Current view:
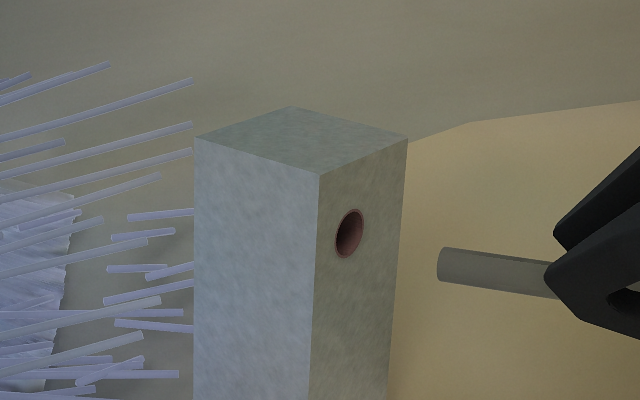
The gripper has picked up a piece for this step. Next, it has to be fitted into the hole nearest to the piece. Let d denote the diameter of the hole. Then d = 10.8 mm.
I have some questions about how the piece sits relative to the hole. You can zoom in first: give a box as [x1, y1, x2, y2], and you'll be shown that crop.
[300, 110, 590, 400]
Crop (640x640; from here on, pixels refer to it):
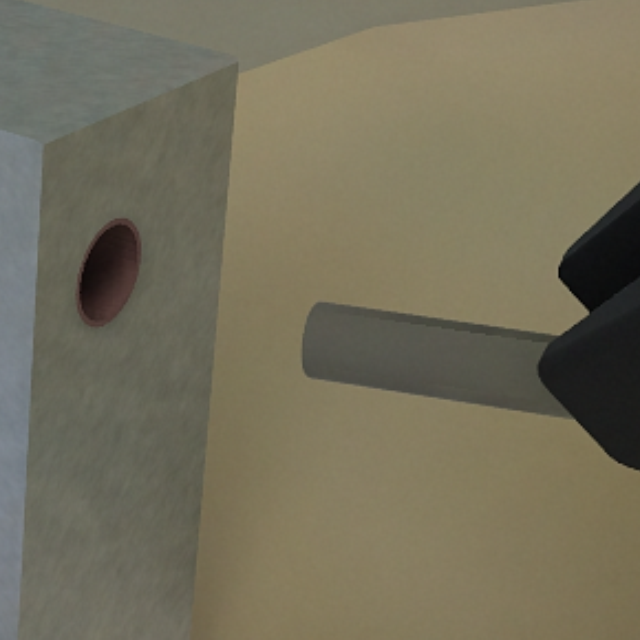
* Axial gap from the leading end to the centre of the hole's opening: 23.5 mm
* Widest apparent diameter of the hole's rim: 101 px
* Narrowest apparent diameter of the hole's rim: 51 px
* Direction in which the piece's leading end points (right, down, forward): [-0.91, -0.12, 0.39]
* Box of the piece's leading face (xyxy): [300, 300, 323, 377]
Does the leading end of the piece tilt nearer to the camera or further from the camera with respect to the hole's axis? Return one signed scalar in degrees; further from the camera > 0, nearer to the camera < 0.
-9.0
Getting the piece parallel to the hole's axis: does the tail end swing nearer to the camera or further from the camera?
Nearer
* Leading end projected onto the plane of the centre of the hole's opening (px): (123, 276)
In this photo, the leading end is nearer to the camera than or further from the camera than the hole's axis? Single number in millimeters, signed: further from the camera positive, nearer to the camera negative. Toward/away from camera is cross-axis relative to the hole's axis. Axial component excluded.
3.3
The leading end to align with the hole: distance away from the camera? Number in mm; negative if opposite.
-3.3
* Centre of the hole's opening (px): (109, 272)
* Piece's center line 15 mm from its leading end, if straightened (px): (443, 382)
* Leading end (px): (312, 339)
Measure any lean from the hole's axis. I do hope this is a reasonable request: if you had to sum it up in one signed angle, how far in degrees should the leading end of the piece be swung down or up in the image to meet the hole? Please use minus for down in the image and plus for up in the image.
+9.5°
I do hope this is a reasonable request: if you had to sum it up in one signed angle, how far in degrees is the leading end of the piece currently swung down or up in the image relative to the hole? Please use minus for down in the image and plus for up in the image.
-9.5°
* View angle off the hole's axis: 59.8°
